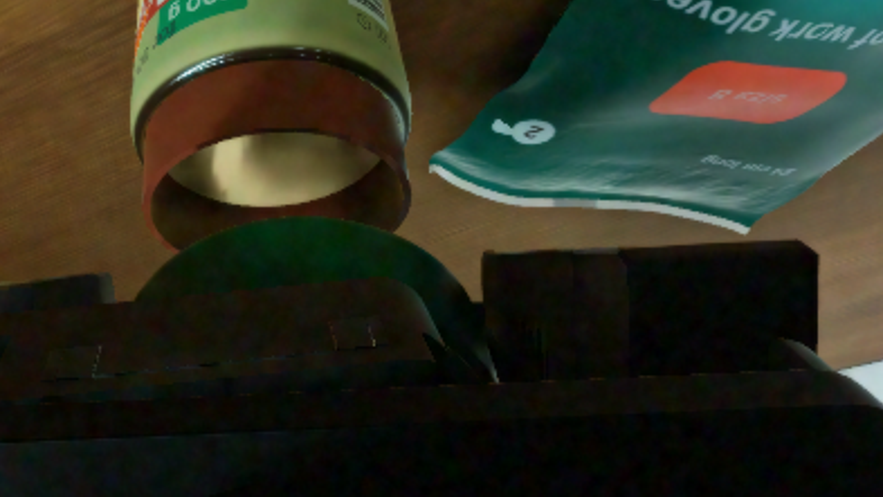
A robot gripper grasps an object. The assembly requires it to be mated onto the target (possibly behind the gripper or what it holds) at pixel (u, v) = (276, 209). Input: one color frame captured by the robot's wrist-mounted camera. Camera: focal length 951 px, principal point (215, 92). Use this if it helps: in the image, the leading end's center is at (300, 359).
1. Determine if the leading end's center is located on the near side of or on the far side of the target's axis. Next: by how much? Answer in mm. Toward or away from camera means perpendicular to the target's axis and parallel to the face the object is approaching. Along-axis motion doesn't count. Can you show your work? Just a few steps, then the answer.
Leading end at (300, 359), target at (276, 209)
Gap along the axis ≈ 39.8 mm
Pushed straight on, it lands at (286, 181)
Its miss has a component of 27.5 px to the near side
Scale that way ≈ 2.58 px/mm
Offset = 27.5 / 2.58 = 10.7 mm
Final answer: 10.7 mm to the near side
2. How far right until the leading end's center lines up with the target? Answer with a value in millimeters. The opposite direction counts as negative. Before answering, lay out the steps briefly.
Leading end at (300, 359), target at (276, 209)
Gap along the axis ≈ 39.8 mm
Pushed straight on, it lands at (286, 181)
Its miss has a component of 11.6 px right
Scale that way ≈ 4.64 px/mm
Offset = 11.6 / 4.64 = 2.5 mm
Final answer: -2.5
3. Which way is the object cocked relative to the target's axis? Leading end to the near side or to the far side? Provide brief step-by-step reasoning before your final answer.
If it were straight, the object would be seen about 66° from end-on
It's seen about 46° from end-on
Its rear end leans 66 - 46 = 20° to the near side, so its leading end points to the far side
Final answer: Far side
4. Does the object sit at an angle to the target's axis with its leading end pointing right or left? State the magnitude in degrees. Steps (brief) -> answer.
Leading end at (300, 359)
10 mm back along its center line: (302, 401)
If it were straight, that would be at (304, 412)
The difference has a component of 1.3 px left
At about 5.67 px/mm, that's 1.3 / 5.67 = 0.2 mm
Its rear end leans asin(0.2 / 10) = 1° that way, so its leading end points right
Final answer: 1 deg right
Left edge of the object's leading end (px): (123, 366)
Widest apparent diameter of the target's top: 268 px
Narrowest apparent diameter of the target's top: 148 px
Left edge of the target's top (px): (142, 218)
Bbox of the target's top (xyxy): [143, 127, 412, 275]
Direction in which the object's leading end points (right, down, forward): [0.04, -0.50, 0.87]
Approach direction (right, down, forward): [-0.02, -0.77, 0.64]
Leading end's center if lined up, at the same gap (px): (288, 383)
